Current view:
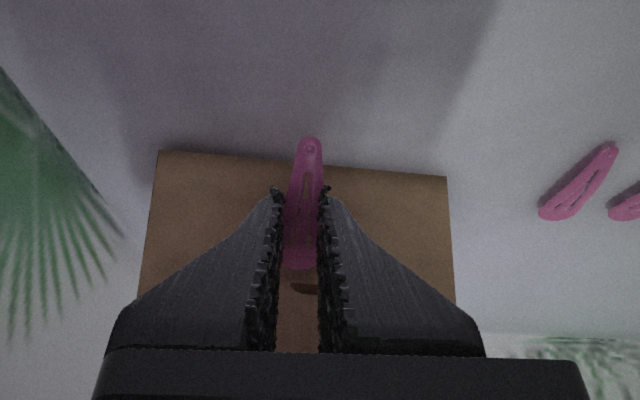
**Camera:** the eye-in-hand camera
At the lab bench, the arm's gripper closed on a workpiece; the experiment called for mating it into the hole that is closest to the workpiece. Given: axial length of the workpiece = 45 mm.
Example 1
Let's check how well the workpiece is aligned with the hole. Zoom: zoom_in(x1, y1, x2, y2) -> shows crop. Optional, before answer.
zoom_in(190, 110, 390, 310)
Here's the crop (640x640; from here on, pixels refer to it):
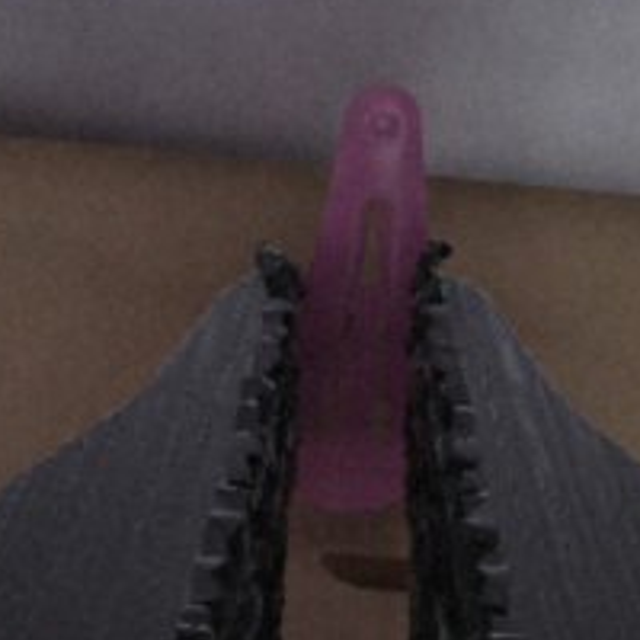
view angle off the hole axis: 21 deg

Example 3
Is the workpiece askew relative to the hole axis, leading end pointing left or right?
right

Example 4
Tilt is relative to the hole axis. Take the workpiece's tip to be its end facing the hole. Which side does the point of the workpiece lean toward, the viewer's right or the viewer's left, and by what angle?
The viewer's right, 10°

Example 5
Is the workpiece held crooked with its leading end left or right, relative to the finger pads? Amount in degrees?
left, 2 deg
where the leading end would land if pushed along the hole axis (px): [337, 534]
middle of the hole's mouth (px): [397, 574]

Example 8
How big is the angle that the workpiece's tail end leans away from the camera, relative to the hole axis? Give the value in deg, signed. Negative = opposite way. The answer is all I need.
+18

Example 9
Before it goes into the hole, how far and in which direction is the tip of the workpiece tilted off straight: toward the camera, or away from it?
18° toward the camera

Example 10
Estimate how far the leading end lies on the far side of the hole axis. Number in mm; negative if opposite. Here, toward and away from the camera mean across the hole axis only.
+1.5
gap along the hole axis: 5.9 mm
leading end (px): [345, 510]
